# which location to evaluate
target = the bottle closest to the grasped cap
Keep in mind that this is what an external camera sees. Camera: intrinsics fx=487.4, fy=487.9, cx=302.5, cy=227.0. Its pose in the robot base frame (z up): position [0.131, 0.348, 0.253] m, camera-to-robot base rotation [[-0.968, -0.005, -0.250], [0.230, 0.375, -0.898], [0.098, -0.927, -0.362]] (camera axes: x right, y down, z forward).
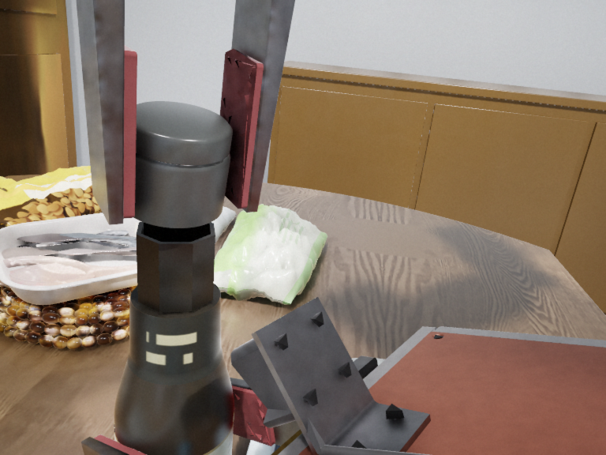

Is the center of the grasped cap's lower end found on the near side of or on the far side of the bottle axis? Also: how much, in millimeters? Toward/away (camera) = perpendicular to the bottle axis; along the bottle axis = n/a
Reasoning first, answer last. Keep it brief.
Bottom at (172, 201), bottle at (176, 228)
Gap along the axis ≈ 10.0 mm
Pushed straight on, it lands at (172, 231)
Its miss has a component of 3.1 px to the near side
Scale that way ≈ 1.19 px/mm
Offset = 3.1 / 1.19 = 2.6 mm
Final answer: 2.6 mm to the near side
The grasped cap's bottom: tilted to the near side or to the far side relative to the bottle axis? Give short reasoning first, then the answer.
If it were straight, the grasped cap would be seen about 71° from end-on
It's seen about 61° from end-on
Its top leans 71 - 61 = 10° to the near side, so its bottom points to the far side
Final answer: Far side
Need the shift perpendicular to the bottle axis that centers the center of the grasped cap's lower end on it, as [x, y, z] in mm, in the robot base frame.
[-1.4, -2.6, 0.0]
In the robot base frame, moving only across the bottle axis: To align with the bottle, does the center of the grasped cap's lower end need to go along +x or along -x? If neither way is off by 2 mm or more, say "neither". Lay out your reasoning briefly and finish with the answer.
Move right ≈ 1.4 mm, along [-1.00, -0.01, 0.00]
Move to the far side ≈ 2.6 mm, along [0.01, -1.00, 0.00]
x: 1.4 × -1.0 + 2.6 × 0.01 = -1.4 mm
Final answer: neither
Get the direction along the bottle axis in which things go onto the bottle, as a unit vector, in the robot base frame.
[0.00, 0.00, -1.00]
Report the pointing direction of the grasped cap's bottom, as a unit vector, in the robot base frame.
[0.08, -0.17, -0.98]
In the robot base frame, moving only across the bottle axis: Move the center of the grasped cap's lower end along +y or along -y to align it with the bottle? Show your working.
Move right ≈ 1.4 mm, along [-1.00, -0.01, 0.00]
Move to the far side ≈ 2.6 mm, along [0.01, -1.00, 0.00]
y: 1.4 × -0.01 + 2.6 × -1.0 = -2.6 mm
Final answer: -y
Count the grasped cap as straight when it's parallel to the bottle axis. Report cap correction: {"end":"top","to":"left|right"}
{"end":"top","to":"left"}
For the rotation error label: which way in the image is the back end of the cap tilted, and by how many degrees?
Right, 5°
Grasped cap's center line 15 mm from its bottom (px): (176, 156)
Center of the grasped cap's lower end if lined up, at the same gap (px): (176, 198)
